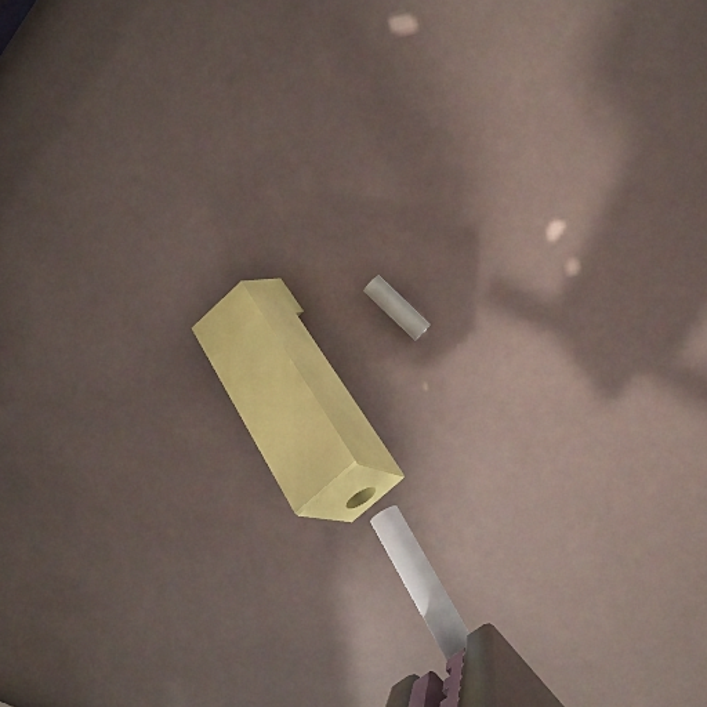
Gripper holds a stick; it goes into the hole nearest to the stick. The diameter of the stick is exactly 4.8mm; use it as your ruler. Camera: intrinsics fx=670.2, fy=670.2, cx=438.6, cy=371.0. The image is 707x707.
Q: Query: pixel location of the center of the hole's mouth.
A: [361, 497]

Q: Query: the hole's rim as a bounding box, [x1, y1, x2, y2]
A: [345, 486, 376, 508]

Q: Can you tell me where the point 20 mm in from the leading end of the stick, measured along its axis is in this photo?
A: [449, 631]

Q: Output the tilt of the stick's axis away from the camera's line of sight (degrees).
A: 76.9°

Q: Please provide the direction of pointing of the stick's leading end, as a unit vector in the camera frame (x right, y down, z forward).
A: [-0.51, -0.78, 0.36]

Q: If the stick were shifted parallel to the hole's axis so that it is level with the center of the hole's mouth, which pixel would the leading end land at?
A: [364, 483]

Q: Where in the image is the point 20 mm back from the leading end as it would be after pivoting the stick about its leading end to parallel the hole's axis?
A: [454, 625]

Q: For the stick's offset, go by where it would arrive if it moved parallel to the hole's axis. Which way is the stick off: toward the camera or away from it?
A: Toward the camera, 4.6 mm.

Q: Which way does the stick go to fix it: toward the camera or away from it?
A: Away from the camera, 4.6 mm.

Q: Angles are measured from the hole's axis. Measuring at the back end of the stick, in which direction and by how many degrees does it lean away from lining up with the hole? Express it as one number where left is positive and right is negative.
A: +2.8°
